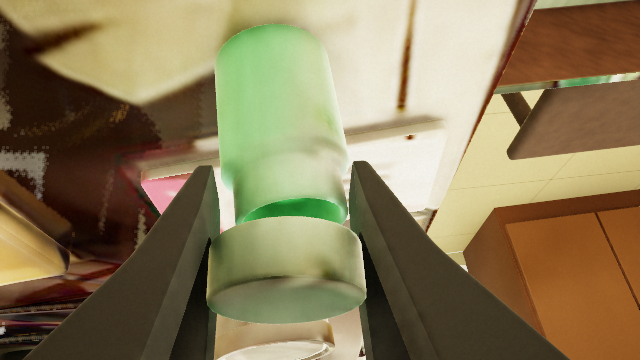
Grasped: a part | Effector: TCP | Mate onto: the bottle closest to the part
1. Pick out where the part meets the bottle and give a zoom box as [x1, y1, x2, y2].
[160, 100, 420, 360]
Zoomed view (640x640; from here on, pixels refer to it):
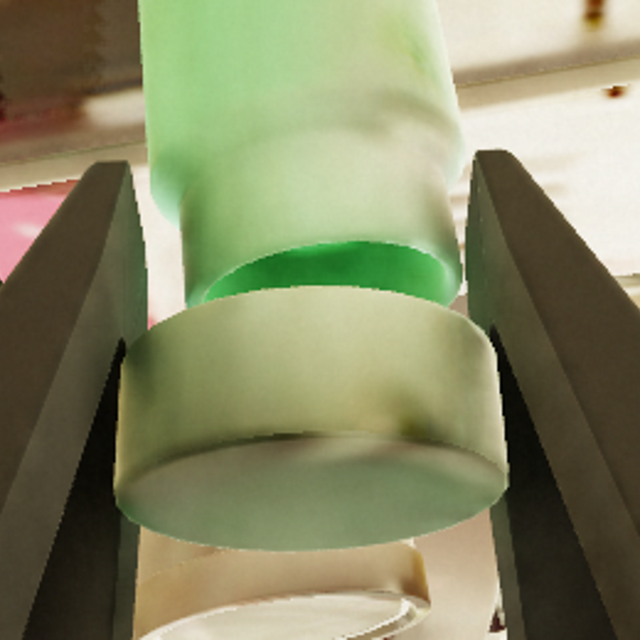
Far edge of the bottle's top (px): [332, 356]
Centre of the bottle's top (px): [327, 302]
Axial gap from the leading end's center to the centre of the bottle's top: 9.0 mm
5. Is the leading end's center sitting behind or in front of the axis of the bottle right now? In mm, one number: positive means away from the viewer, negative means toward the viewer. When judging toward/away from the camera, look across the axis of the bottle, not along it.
-7.9
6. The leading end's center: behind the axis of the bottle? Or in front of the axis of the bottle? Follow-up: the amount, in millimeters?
In front, 7.9 mm
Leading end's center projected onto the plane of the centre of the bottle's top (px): [298, 266]
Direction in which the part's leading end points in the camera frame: [-0.06, -0.86, 0.51]
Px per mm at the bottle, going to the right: 11.3
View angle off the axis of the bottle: 65.2 degrees
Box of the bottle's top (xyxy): [184, 235, 464, 359]
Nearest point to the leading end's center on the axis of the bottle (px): [339, 397]
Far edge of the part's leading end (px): [319, 430]
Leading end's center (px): [310, 366]
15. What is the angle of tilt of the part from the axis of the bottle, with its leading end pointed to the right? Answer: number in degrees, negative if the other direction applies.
4.9
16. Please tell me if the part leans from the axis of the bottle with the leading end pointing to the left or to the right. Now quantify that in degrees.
Right, 4.9 degrees
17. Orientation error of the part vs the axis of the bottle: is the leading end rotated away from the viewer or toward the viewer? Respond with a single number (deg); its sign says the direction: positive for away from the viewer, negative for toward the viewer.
1.1
